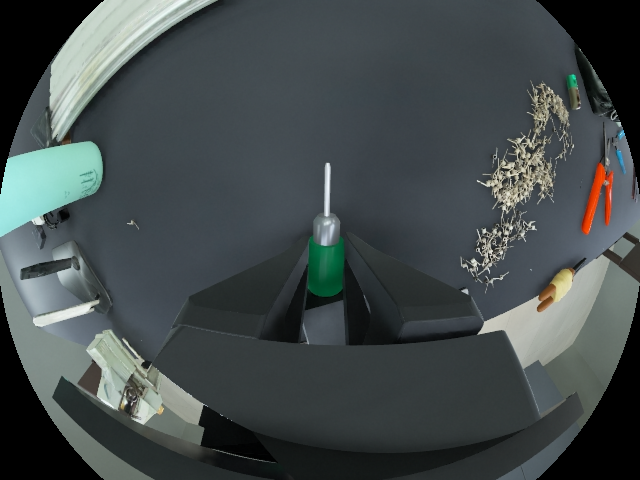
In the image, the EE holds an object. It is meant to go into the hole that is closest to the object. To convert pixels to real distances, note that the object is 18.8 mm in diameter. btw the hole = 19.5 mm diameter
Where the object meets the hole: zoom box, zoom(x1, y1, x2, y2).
zoom(220, 150, 410, 340)
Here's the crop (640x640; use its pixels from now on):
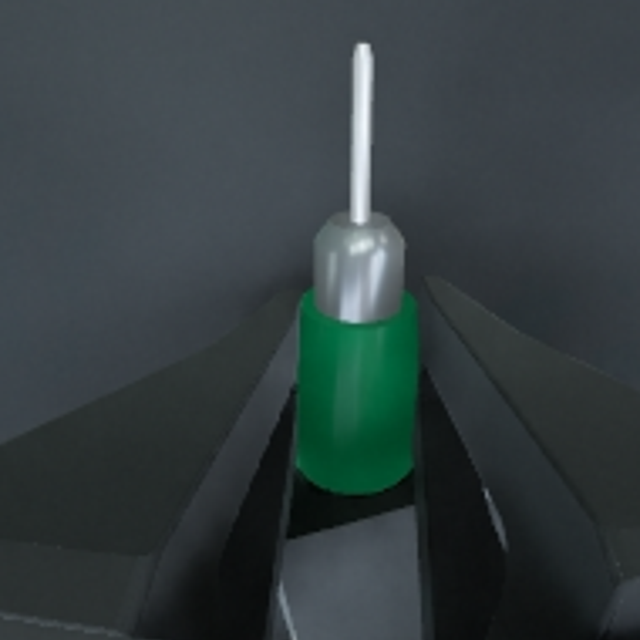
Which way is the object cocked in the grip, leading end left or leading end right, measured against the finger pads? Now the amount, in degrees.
2° right
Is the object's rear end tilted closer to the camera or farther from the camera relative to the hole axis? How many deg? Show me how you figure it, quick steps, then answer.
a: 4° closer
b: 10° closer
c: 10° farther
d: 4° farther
If it were straight, the object would be seen about 56° from end-on
It's seen about 52° from end-on
Its rear end leans 56 - 52 = 4° closer to the camera, so its leading end points farther from the camera
So: a
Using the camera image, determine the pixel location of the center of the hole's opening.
(358,460)
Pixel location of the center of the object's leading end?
(354,459)
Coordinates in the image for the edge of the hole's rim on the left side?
(296,469)
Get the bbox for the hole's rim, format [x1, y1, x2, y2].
[297, 427, 420, 498]
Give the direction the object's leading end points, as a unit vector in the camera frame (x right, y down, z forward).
[-0.01, 0.90, 0.43]
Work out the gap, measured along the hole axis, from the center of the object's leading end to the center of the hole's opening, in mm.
1.4
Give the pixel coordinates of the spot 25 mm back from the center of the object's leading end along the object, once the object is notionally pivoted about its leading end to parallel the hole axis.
(331,313)
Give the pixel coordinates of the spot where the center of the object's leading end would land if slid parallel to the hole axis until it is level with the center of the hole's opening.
(355,467)
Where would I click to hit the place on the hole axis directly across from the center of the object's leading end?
(357,453)
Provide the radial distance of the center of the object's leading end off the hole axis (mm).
1.7
